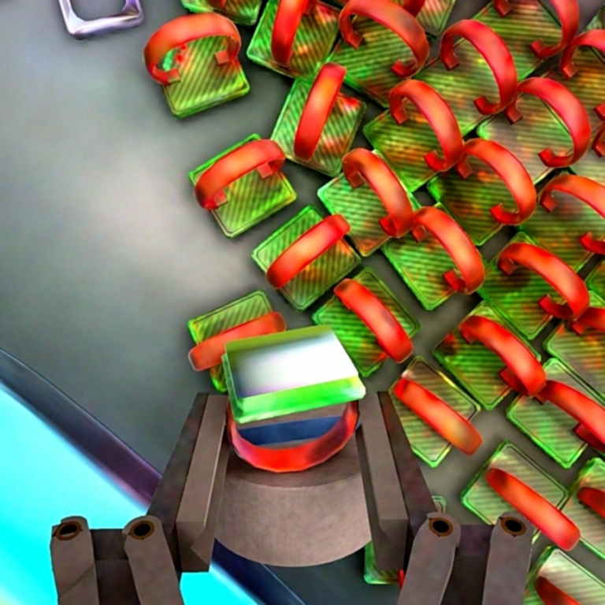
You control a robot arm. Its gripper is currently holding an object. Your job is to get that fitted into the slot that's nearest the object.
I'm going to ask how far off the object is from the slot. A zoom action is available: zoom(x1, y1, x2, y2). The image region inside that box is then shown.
zoom(200, 280, 510, 590)
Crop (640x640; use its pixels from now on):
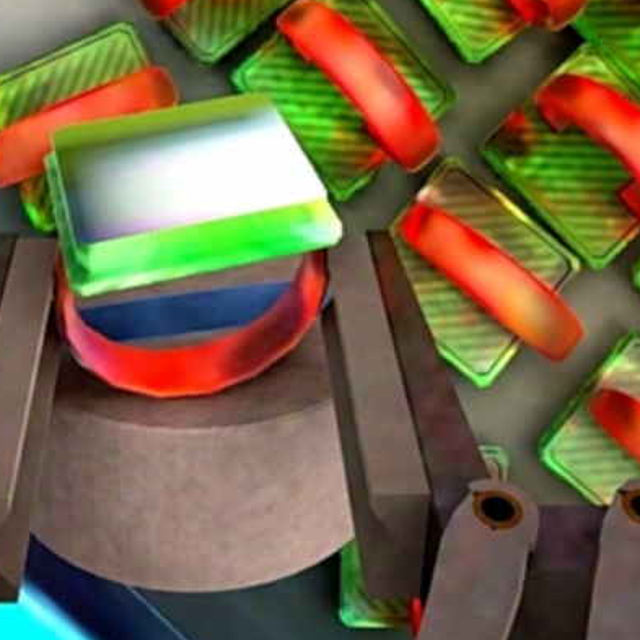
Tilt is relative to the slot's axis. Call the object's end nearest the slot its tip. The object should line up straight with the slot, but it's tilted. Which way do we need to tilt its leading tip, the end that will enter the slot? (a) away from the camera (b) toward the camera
b
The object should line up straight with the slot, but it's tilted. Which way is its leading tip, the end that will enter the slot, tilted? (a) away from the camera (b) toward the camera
a
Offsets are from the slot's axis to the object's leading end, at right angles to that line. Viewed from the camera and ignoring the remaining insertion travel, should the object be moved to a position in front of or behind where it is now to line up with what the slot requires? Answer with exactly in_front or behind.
behind
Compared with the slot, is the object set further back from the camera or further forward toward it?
Further forward
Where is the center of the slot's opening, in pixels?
(195, 311)
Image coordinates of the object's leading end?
(202, 376)
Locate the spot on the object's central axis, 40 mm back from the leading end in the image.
(184, 198)
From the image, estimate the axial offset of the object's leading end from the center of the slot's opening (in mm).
1.1 mm
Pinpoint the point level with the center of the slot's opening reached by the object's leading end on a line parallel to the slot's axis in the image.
(202, 381)
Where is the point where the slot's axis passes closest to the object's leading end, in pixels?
(195, 307)
